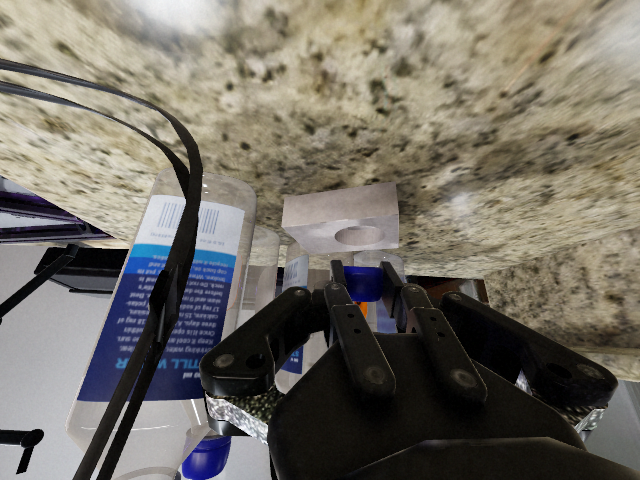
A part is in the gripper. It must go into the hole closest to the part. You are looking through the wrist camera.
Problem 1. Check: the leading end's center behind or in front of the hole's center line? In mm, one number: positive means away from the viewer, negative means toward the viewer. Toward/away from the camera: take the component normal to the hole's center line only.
1.9
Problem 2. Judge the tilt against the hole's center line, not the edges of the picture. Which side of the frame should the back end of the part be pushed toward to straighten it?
Right
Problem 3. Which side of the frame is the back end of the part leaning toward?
Left
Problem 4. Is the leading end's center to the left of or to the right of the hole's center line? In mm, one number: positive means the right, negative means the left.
0.1
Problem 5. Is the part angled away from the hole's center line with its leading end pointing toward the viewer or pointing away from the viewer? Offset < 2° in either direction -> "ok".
toward
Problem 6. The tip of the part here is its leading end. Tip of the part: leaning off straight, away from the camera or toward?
Toward
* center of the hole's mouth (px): (359, 236)
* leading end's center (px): (360, 266)
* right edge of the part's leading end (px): (382, 267)
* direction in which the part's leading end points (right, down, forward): [0.04, -0.99, 0.10]
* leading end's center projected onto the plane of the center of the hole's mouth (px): (359, 237)
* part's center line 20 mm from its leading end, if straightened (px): (361, 295)
